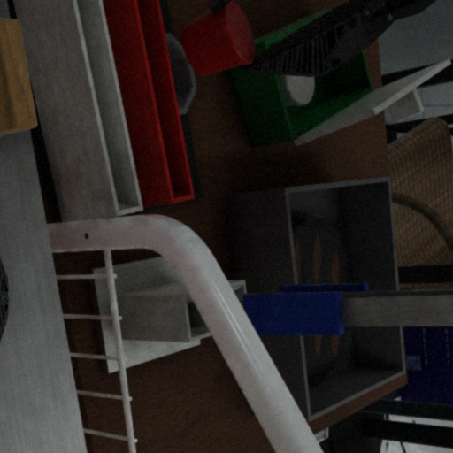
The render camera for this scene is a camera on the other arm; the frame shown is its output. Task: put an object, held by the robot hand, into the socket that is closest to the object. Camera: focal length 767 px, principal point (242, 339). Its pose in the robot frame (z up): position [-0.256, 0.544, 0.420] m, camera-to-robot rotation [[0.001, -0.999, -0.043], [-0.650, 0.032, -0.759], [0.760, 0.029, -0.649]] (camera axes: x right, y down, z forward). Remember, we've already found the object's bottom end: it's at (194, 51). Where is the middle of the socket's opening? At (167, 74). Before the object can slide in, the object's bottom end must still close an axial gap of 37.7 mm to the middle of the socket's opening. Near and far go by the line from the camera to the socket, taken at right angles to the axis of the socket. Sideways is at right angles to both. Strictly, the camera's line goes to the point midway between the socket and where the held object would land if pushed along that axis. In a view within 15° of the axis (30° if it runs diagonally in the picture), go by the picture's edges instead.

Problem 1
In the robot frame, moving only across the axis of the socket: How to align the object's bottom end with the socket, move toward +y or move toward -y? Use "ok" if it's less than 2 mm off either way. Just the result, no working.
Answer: -y

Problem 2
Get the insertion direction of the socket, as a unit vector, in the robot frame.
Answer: [0.00, 0.00, -1.00]

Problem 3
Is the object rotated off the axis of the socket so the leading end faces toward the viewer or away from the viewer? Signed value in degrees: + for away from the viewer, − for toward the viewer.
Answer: -17

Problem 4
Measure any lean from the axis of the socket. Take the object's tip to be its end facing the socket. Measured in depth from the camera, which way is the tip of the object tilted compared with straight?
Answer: Toward the camera

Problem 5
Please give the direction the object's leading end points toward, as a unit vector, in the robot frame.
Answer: [-0.22, 0.23, -0.95]

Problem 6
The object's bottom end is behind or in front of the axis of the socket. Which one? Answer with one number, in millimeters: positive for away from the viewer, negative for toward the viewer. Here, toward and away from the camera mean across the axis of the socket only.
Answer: -9

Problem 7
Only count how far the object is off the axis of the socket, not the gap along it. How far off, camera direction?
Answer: 9 mm too close to the camera.

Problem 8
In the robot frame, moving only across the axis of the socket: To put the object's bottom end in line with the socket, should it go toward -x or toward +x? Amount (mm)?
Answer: 5 mm -x

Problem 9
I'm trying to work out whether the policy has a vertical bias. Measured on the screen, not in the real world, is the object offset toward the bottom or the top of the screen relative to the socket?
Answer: Top

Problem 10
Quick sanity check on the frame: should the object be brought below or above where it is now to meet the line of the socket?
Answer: Below

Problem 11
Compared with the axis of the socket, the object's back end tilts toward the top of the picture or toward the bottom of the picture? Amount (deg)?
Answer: 6 degrees up

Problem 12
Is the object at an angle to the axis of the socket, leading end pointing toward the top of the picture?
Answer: No
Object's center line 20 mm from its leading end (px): (221, 39)
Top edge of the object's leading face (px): (185, 25)
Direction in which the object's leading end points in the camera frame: [-0.87, 0.20, 0.45]
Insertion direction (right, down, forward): [-0.76, -0.03, 0.65]
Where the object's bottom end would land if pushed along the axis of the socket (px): (154, 63)
